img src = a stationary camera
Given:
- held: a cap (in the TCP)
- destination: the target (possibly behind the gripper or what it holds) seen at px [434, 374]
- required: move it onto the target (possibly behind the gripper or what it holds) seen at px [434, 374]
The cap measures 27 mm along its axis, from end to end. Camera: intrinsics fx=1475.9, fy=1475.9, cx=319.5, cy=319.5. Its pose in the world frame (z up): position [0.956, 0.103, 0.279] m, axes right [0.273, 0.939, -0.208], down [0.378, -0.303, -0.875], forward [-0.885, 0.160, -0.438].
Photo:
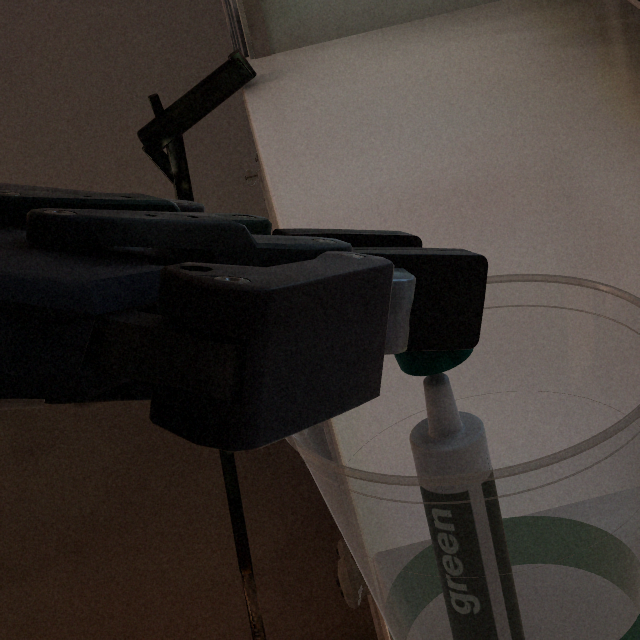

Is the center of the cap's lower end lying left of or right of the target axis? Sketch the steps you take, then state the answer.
Lower end at (437, 356), target at (434, 374)
Gap along the axis ≈ 3.6 mm
Pushed straight on, it lands at (439, 370)
Its miss has a component of 5.9 px right
Scale that way ≈ 4.32 px/mm
Offset = 5.9 / 4.32 = 1.4 mm
Answer: right
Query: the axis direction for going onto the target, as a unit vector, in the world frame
[0.00, 0.00, -1.00]
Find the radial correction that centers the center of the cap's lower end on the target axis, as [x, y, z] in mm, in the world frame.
[1.0, -1.7, 0.0]
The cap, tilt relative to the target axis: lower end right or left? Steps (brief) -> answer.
Lower end at (437, 356)
10 mm back along its center line: (423, 321)
If it were straight, that would be at (429, 318)
The difference has a component of 7.0 px left
At about 4.39 px/mm, that's 7.0 / 4.39 = 1.6 mm
Its tail end leans asin(1.6 / 10) = 9° that way, so its lower end points right
Answer: right
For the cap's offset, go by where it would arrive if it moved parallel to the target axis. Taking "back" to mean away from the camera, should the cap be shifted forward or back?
forward
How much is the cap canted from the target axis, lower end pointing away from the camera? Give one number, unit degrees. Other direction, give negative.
2
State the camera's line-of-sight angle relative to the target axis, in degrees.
61°
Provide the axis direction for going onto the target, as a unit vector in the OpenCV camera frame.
[0.21, 0.87, 0.44]
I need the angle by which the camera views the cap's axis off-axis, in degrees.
60°
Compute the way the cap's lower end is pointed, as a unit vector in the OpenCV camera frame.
[0.36, 0.81, 0.46]
